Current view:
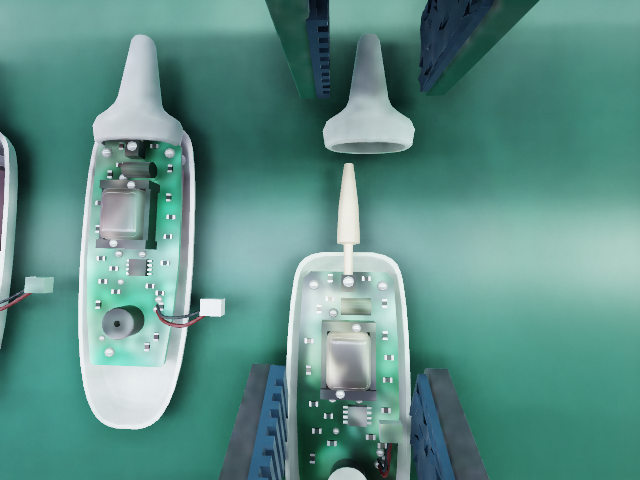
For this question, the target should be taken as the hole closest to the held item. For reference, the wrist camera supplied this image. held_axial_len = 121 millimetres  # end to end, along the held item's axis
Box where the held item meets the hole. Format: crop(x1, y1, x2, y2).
crop(260, 110, 430, 280)
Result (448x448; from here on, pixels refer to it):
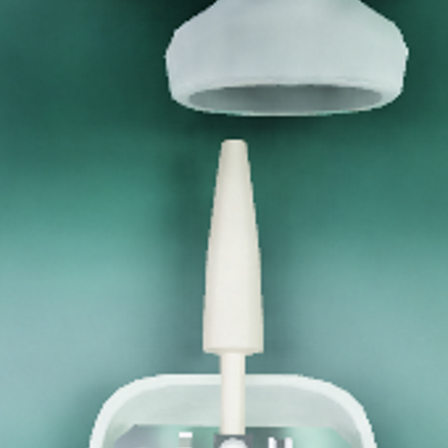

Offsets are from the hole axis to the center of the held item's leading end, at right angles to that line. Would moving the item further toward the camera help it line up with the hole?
Yes

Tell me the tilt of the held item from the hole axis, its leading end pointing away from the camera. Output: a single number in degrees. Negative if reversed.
5

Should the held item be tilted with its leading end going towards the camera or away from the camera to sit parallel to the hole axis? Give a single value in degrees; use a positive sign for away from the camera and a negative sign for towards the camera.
-5

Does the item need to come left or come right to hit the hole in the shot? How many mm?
Right, 5.8 mm

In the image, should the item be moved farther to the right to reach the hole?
Yes
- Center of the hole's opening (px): (285, 98)
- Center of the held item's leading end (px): (233, 143)
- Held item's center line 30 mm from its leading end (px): (232, 398)
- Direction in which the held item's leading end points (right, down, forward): [0.02, -0.99, 0.15]
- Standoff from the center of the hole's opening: 4.4 mm
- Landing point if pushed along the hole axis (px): (234, 107)
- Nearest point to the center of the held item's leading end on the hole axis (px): (284, 136)
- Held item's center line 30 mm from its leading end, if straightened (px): (231, 399)
